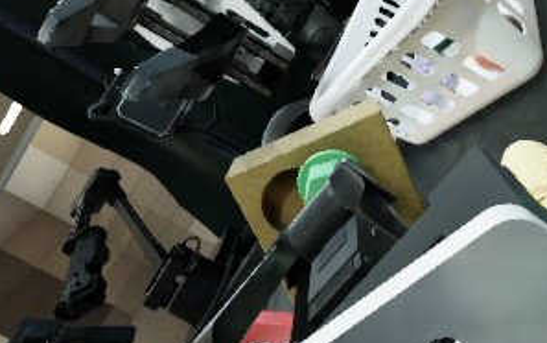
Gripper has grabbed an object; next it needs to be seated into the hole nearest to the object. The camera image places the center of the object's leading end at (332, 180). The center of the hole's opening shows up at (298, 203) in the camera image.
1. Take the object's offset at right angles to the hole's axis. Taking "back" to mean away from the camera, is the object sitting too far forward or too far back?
too far forward

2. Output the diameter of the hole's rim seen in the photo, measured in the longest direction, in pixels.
75 px

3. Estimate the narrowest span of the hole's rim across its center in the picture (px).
68 px

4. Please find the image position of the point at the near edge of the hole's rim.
(300, 168)

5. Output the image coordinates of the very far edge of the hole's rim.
(296, 236)

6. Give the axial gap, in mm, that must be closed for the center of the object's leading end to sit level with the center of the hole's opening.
4.6 mm

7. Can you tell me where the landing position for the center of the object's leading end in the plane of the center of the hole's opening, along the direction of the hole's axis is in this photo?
(332, 175)

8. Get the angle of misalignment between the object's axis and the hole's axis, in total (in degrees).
5°
